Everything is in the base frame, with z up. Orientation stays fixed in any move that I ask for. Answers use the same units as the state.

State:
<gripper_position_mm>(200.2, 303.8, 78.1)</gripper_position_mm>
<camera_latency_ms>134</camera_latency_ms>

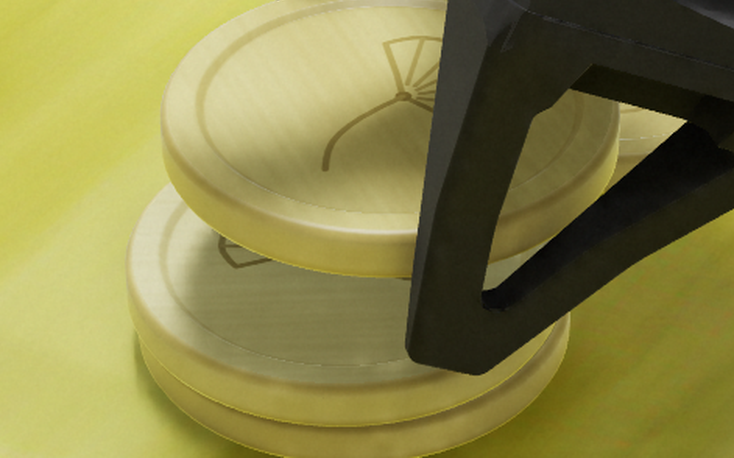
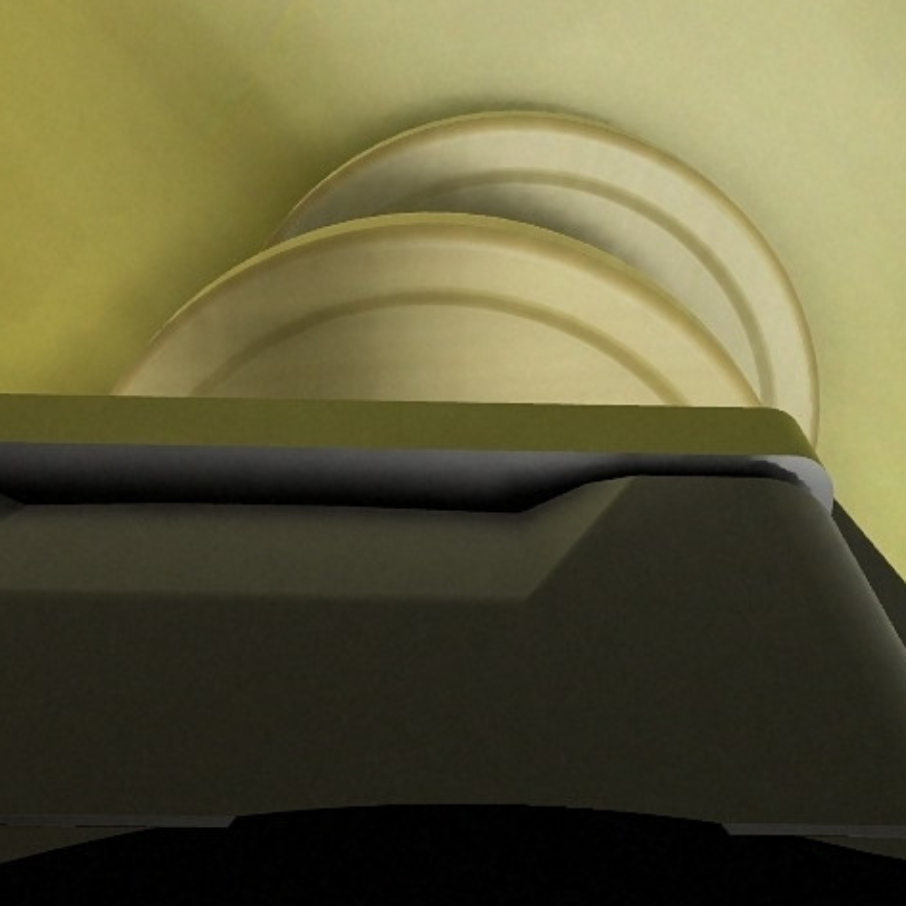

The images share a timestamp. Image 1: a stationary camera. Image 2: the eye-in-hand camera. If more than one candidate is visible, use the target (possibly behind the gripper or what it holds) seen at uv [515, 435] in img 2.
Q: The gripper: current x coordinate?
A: 200.2 mm
